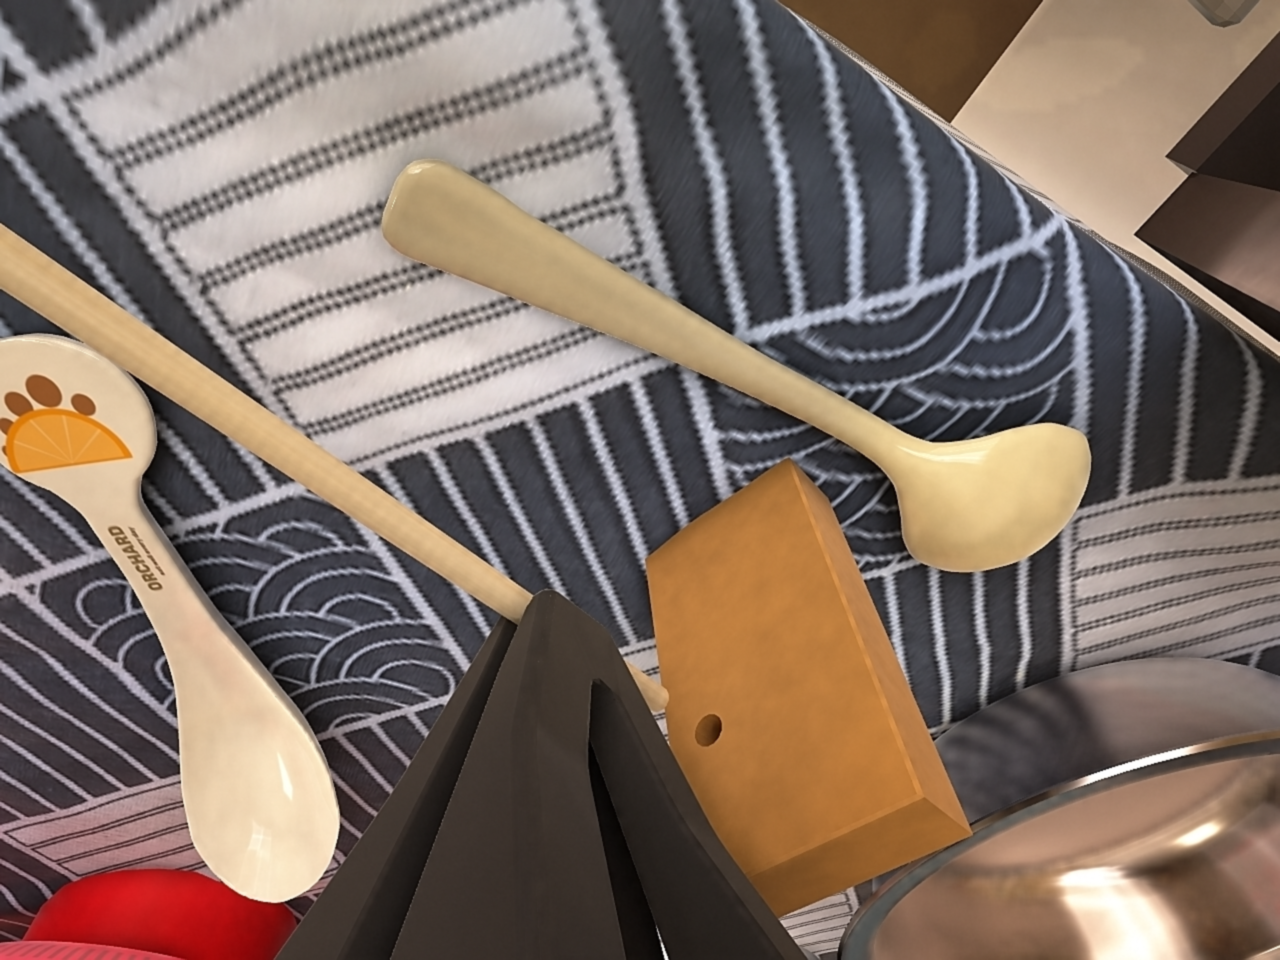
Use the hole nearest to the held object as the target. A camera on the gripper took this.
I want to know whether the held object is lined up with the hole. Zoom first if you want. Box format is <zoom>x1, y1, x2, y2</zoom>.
<zoom>640, 650, 780, 790</zoom>
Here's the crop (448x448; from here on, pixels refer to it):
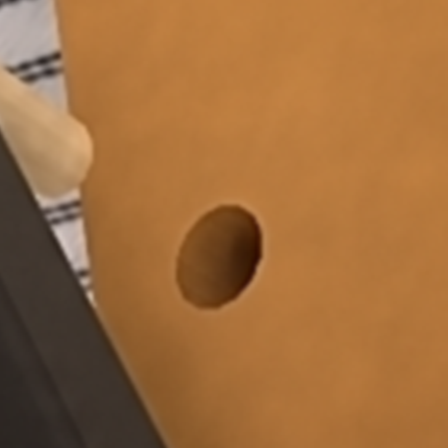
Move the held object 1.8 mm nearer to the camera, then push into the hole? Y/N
No. That move goes the wrong way. Swing the held object's tail end 5° further from the camera, pivoting on its leading end. Shift the held object 1.8 mm further from the camera. Then slide it straight in.
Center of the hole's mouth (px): [218, 256]
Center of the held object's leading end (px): [64, 163]
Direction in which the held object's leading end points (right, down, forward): [0.59, 0.56, 0.58]
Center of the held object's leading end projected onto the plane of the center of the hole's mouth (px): [235, 276]
